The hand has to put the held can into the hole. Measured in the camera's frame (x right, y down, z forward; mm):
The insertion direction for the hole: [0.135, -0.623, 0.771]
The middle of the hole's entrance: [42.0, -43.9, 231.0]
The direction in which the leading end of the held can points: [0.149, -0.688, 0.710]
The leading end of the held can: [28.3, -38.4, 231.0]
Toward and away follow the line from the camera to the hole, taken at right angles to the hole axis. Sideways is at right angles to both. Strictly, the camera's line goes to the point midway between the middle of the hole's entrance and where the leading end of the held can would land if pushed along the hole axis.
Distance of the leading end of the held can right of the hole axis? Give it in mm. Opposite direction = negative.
-13
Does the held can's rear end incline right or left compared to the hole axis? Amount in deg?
left, 1.2 degrees
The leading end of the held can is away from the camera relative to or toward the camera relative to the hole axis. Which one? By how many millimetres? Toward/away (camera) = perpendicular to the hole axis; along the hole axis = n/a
away, 4 mm
